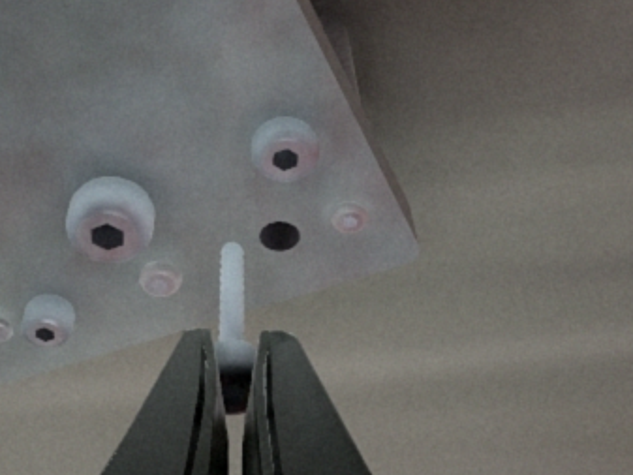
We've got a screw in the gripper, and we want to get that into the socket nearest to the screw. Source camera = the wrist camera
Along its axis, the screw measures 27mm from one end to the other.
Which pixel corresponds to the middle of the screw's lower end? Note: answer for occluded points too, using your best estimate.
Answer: (232, 249)

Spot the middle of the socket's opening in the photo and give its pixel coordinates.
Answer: (279, 236)

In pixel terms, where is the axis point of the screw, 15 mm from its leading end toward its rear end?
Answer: (231, 320)

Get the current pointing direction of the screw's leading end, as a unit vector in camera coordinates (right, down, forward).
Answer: [0.01, -0.43, 0.90]

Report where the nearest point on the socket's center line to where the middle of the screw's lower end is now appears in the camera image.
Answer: (280, 261)

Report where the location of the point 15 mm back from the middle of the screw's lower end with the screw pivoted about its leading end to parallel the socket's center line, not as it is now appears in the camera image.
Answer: (230, 333)

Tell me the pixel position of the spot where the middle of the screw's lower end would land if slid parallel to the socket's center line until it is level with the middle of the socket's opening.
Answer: (232, 224)

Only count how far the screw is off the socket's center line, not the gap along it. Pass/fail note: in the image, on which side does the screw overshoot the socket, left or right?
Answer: Left

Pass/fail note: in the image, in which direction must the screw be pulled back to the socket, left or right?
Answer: Right

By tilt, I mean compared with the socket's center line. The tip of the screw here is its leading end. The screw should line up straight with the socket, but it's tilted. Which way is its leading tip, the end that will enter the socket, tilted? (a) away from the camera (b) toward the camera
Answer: a

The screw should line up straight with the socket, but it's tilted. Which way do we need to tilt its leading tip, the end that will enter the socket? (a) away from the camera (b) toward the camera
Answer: b

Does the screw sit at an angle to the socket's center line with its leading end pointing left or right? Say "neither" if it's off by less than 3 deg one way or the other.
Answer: neither

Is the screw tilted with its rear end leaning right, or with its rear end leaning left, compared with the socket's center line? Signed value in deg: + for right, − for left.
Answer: 1

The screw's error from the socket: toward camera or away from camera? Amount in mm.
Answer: Toward camera, 2.5 mm.

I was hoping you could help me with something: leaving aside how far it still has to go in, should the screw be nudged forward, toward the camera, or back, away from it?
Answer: back

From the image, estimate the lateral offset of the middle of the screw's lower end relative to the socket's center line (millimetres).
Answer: 7.5
